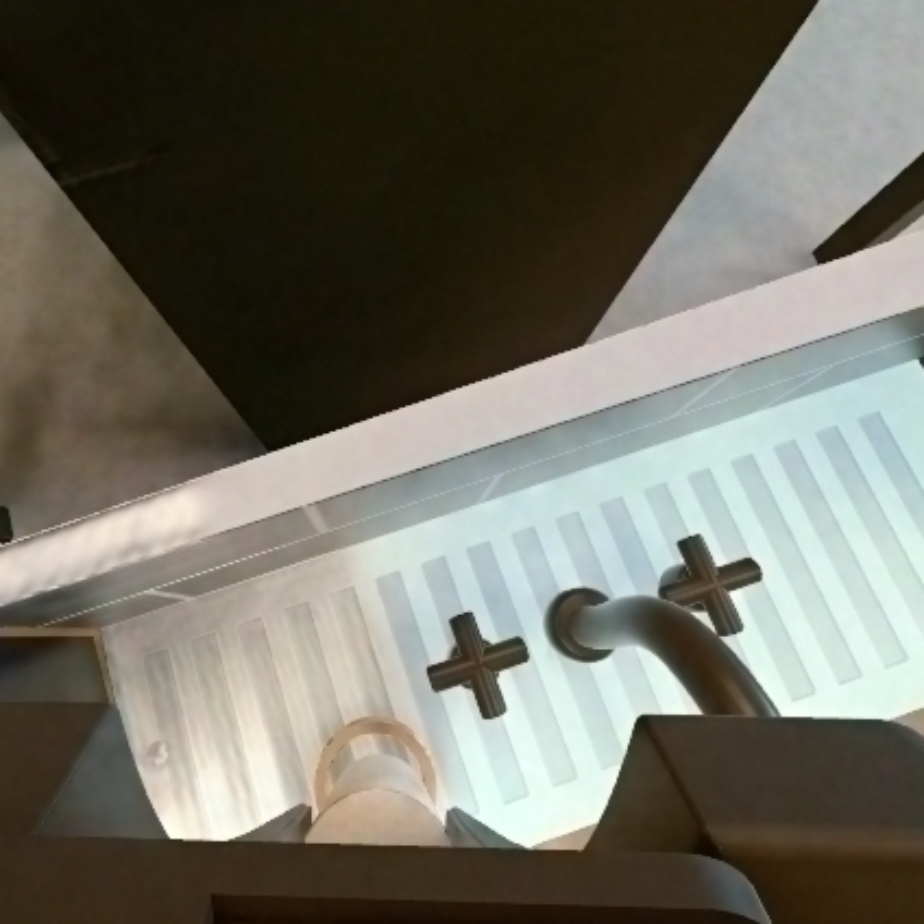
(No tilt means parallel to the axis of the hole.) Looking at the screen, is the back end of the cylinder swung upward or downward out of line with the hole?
upward
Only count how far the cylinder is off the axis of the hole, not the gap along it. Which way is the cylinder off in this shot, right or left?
It's off to the right.
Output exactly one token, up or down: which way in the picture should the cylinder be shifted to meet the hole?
up
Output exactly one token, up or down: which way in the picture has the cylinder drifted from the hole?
down
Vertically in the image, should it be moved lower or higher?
Higher
